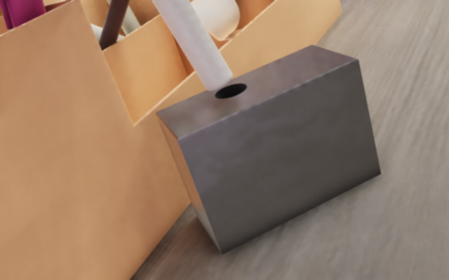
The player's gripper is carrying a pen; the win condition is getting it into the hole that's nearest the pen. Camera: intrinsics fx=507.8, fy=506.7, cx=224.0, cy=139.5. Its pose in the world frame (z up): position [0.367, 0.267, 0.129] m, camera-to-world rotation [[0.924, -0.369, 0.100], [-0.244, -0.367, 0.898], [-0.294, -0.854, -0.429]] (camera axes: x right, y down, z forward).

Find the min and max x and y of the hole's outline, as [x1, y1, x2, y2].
[214, 83, 247, 98]
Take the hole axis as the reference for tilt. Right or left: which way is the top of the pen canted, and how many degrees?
Left, 12.8 degrees
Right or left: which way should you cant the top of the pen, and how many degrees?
Right, 12.8 degrees
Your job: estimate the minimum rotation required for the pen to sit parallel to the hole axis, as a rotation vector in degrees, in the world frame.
[11, 11, 0]
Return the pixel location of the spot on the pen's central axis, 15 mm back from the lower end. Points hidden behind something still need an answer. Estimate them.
(197, 44)
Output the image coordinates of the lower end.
(221, 84)
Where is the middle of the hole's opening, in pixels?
(230, 90)
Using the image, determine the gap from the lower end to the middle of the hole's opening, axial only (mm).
4.2
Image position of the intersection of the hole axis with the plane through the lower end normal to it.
(227, 79)
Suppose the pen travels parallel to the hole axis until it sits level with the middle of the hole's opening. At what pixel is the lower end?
(225, 95)
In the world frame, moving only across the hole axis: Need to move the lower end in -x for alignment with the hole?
No
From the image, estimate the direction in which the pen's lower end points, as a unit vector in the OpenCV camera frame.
[0.51, 0.82, 0.27]
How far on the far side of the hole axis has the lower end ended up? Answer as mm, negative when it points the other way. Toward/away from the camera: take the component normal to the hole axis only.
-2.5
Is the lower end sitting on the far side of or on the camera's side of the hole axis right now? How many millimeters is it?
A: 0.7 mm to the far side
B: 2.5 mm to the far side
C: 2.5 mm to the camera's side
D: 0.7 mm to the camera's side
C
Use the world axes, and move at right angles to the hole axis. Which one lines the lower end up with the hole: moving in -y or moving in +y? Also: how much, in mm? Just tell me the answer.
2.1 mm +y
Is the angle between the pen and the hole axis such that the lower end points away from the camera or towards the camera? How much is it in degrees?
9.2° towards
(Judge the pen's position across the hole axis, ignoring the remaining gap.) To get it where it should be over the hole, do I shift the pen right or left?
right
